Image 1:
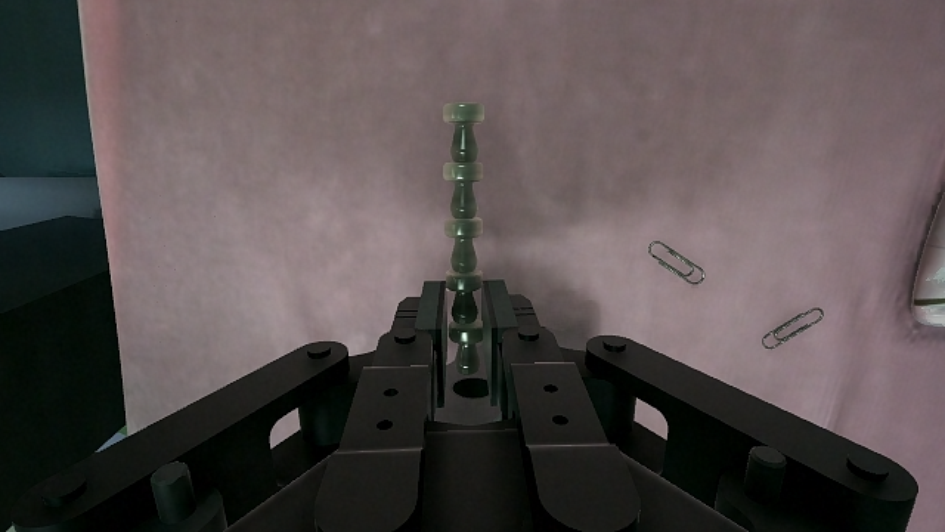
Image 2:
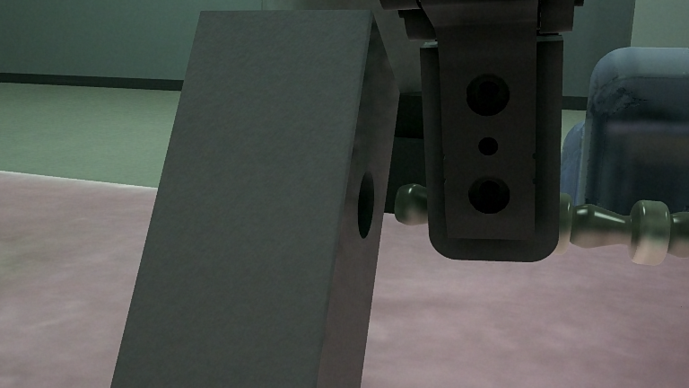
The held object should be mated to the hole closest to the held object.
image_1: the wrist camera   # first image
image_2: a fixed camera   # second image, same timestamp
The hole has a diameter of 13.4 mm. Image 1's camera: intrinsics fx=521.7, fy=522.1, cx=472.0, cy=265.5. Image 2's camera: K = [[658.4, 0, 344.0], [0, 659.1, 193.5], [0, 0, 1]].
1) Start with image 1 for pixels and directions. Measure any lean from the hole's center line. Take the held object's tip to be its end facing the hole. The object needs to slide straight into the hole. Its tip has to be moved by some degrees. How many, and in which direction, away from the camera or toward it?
2.2 degrees, away from the camera.
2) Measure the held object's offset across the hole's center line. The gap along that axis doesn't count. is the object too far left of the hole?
yes
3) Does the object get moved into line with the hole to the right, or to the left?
right
